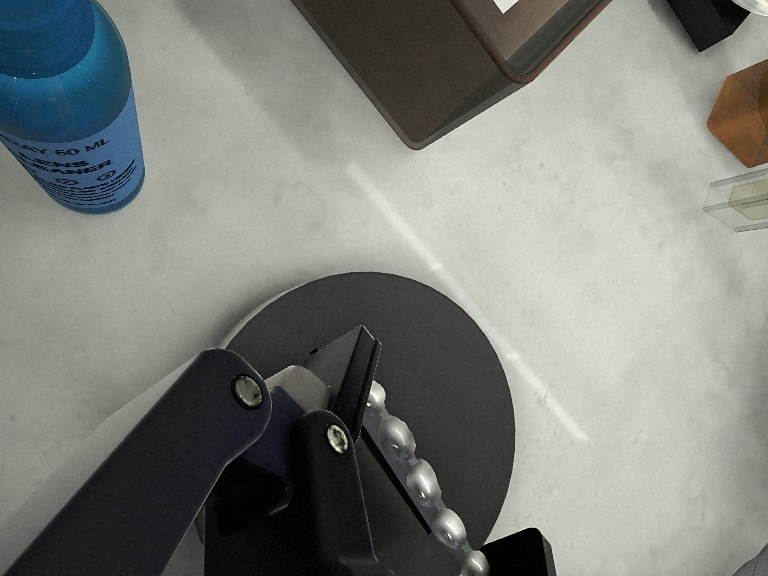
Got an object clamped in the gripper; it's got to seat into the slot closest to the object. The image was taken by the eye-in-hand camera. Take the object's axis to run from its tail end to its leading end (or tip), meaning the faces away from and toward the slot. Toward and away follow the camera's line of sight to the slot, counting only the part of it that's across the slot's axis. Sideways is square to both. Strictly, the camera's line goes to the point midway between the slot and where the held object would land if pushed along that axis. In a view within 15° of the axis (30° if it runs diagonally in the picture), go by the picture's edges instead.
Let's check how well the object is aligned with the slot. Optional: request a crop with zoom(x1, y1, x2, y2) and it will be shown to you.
zoom(160, 226, 510, 576)
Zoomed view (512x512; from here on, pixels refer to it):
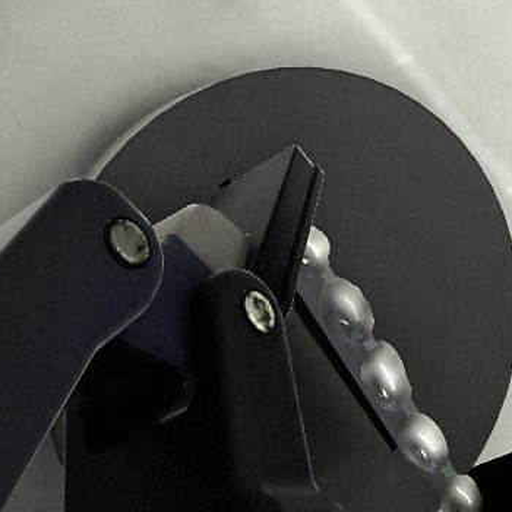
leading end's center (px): (325, 325)
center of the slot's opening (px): (312, 320)
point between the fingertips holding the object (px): (402, 304)
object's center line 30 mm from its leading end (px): (380, 369)
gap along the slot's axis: 7.9 mm
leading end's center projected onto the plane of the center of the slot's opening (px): (312, 317)

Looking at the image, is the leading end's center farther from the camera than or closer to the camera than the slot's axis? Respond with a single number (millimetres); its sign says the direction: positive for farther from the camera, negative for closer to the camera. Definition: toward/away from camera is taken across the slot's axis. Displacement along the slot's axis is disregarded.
-0.3

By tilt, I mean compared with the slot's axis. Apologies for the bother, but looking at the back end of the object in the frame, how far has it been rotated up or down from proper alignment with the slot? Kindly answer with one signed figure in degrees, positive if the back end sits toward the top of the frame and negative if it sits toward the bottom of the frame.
-4°

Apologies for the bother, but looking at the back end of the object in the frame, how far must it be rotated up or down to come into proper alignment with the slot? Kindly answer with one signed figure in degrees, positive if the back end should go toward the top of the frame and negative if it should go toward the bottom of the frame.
+4°
